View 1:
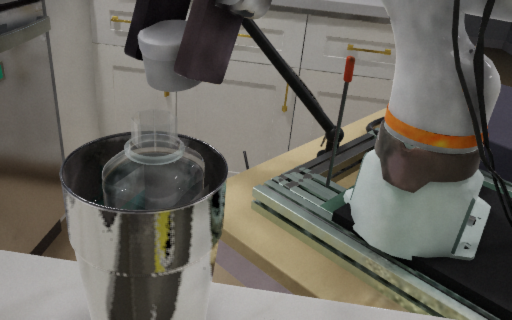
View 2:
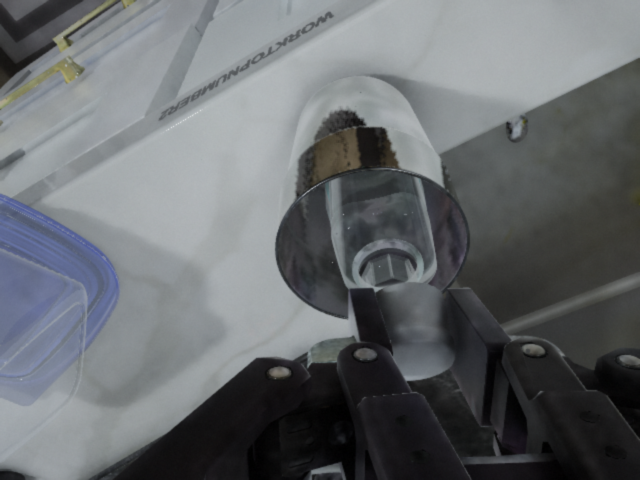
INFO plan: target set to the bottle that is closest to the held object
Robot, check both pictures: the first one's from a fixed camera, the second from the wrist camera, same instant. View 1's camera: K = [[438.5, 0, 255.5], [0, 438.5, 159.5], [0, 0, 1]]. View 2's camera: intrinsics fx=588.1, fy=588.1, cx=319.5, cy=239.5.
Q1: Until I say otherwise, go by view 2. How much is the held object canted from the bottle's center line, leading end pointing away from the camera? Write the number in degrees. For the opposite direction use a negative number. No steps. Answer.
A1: -14

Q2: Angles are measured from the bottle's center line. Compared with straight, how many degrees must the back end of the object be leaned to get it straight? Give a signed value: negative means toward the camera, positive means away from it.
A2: -14°

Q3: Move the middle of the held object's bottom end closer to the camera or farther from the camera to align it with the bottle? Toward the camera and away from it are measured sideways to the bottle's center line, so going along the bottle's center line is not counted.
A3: farther

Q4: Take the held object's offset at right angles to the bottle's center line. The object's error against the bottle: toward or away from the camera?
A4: Toward

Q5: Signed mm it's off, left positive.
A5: -3.3 mm
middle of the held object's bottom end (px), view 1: (176, 77)
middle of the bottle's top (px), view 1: (154, 117)
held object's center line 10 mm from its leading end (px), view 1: (172, 53)
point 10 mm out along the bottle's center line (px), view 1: (154, 93)
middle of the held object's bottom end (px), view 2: (404, 304)
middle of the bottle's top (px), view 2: (392, 296)
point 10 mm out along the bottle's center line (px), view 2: (395, 318)
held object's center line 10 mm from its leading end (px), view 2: (409, 334)
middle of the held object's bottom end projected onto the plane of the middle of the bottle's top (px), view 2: (398, 271)
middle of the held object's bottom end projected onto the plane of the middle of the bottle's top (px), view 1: (176, 111)

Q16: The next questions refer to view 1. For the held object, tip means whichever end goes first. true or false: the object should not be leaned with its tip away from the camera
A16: true

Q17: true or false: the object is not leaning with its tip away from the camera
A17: false
